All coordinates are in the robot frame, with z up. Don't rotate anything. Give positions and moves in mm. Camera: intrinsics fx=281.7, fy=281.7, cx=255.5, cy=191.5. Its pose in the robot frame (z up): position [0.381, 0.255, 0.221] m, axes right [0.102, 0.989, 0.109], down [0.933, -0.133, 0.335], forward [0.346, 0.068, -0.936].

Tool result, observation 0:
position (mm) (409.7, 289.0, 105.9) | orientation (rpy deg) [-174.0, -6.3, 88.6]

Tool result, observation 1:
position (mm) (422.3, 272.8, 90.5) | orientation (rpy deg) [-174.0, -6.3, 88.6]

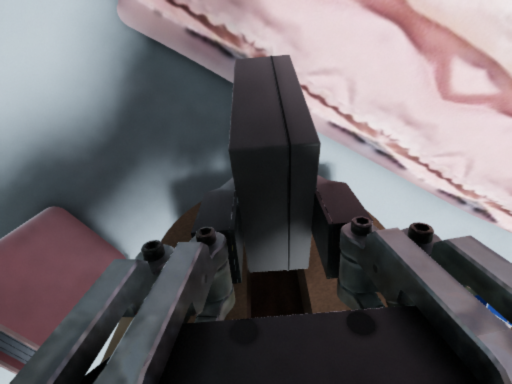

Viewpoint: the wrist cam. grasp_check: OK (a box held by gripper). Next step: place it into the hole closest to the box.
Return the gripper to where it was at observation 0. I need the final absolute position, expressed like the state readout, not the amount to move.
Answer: (409.7, 289.0, 105.9)
